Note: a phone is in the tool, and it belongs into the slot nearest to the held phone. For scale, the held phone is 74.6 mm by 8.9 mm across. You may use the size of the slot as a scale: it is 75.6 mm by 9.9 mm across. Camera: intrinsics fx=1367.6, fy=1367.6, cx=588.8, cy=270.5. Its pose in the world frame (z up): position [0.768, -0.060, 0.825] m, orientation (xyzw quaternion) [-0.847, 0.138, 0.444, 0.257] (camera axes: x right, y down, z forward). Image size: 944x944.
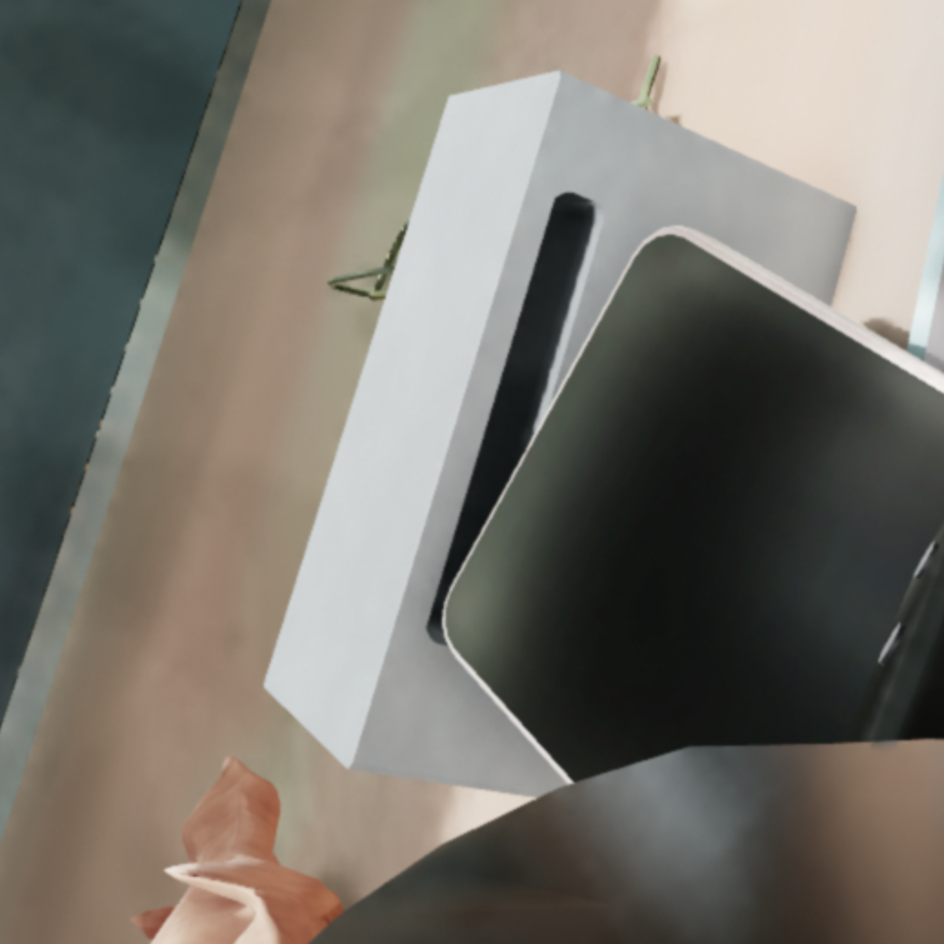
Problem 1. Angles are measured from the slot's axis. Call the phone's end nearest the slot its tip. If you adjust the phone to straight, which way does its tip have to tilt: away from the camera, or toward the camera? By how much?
Away from the camera, 17 degrees

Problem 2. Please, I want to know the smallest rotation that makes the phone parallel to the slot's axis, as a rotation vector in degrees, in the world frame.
[-9, -15, 19]

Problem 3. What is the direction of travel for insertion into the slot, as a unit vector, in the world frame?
[-0.86, 0.50, 0.00]

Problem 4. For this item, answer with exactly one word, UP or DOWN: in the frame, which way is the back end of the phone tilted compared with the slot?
DOWN

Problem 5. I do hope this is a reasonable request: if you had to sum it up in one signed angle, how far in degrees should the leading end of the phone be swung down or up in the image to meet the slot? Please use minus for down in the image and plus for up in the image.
-19°

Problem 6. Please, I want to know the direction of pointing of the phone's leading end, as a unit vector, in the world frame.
[-0.62, 0.72, 0.29]

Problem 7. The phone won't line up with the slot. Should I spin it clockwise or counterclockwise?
Spin it 2° counterclockwise.

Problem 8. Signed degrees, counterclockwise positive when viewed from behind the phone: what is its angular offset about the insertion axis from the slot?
-2

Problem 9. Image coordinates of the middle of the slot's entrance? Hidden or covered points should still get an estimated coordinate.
(518, 416)

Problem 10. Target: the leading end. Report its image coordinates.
(553, 425)

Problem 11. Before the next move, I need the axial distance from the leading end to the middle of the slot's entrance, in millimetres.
12 mm

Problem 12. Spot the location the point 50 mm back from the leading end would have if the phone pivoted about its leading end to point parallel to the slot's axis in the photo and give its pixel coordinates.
(745, 471)

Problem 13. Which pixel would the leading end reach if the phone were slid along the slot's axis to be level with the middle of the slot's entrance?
(518, 416)

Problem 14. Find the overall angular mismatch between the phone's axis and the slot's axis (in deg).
25°
